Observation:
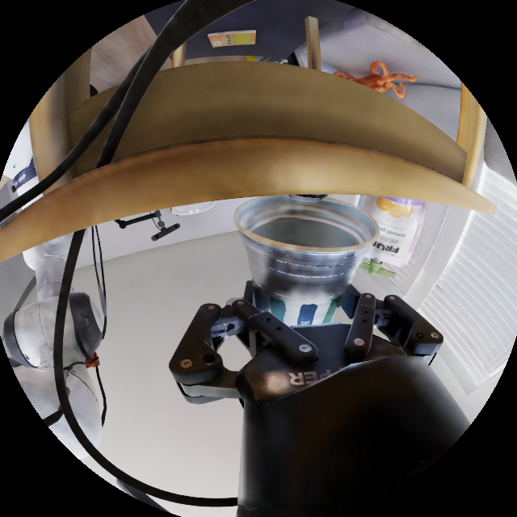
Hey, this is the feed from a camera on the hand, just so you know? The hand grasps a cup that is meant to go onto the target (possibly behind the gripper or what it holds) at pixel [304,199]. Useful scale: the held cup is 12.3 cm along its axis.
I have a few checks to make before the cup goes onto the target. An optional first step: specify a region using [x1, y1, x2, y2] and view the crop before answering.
[190, 100, 400, 310]
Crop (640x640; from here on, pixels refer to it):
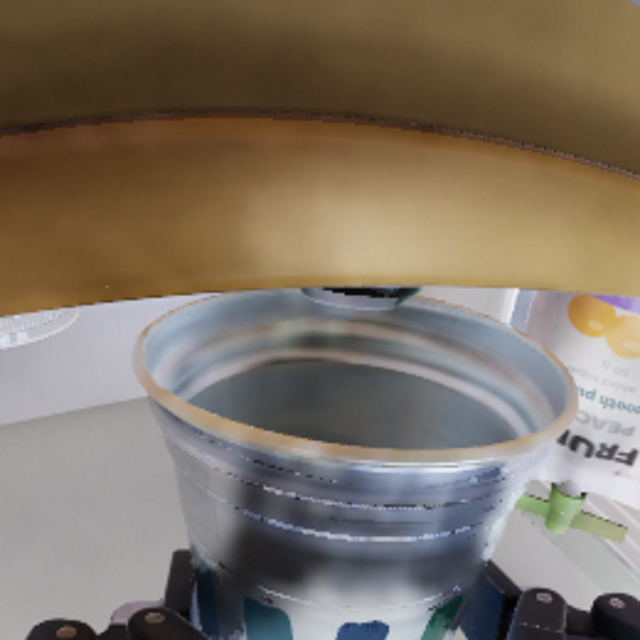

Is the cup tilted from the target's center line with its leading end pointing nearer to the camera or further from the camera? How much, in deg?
Further, 2°

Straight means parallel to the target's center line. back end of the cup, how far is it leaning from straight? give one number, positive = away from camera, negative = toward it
-2°

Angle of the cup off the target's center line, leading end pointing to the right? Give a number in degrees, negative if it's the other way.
-2

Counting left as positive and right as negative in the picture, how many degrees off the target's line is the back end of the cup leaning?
-2°

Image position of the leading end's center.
(358, 338)

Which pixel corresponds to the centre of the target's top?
(349, 302)

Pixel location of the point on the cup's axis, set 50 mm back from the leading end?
(338, 523)

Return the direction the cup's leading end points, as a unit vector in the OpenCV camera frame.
[-0.03, -0.83, -0.56]

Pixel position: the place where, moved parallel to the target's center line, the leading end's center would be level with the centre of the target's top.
(362, 306)

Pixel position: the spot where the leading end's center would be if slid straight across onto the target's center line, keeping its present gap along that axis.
(346, 333)
